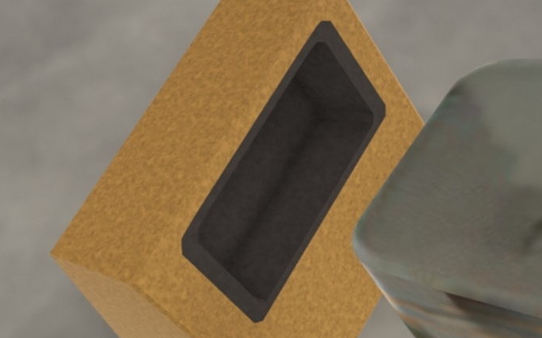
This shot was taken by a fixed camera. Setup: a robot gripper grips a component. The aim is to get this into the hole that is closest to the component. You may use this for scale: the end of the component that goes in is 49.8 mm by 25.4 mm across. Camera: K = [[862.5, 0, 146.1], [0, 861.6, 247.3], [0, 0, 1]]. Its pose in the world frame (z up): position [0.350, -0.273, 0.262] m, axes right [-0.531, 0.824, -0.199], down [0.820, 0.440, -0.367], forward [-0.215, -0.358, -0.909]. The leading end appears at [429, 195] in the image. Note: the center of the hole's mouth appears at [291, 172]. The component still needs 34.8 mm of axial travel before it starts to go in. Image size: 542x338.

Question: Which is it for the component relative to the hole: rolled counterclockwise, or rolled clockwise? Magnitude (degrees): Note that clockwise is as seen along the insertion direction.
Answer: Clockwise, 6°

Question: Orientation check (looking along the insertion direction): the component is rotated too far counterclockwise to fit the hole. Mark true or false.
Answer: False

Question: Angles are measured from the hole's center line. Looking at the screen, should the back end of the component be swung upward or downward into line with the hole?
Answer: downward

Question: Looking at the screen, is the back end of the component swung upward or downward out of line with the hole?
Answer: upward

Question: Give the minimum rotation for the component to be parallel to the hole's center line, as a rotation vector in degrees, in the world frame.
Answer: [-4, 0, 0]

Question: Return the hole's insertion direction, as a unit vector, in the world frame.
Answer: [0.00, -0.87, -0.50]

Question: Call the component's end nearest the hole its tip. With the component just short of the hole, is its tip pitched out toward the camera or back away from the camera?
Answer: Back away from the camera

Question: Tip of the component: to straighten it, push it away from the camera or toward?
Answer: Toward
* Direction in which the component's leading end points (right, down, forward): [-0.57, -0.16, 0.81]
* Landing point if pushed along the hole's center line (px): [291, 171]
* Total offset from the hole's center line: 0 mm
